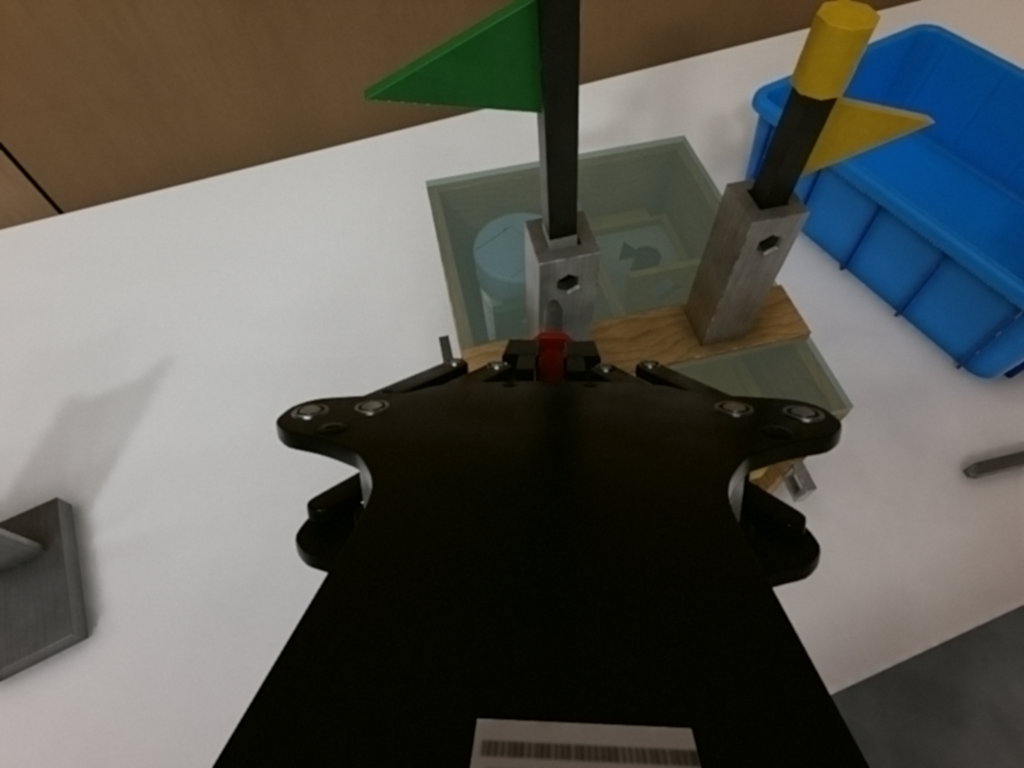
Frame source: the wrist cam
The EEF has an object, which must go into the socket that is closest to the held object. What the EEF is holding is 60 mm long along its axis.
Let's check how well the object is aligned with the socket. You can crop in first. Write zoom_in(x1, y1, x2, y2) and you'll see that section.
zoom_in(490, 230, 650, 390)
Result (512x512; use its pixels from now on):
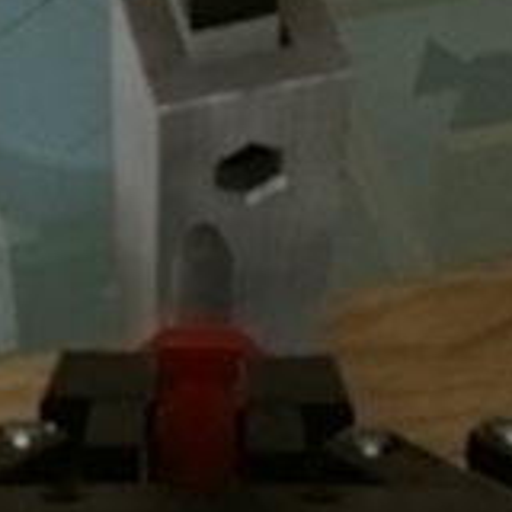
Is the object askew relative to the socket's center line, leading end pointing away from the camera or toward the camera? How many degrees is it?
away, 21 degrees
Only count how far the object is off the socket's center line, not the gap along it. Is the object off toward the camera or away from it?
away
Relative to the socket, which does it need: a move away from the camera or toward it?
toward
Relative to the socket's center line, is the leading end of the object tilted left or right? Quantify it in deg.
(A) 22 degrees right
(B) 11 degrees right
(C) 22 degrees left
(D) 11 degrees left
B
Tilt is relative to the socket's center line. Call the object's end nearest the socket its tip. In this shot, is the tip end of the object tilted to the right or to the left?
It's tilted to the right.
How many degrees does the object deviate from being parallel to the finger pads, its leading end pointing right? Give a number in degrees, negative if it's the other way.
0
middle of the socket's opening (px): (250, 173)
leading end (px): (204, 234)
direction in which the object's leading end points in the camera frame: [0.07, -0.65, 0.75]
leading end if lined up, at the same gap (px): (260, 201)
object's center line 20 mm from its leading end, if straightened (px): (256, 389)
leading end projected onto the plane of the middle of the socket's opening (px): (195, 207)
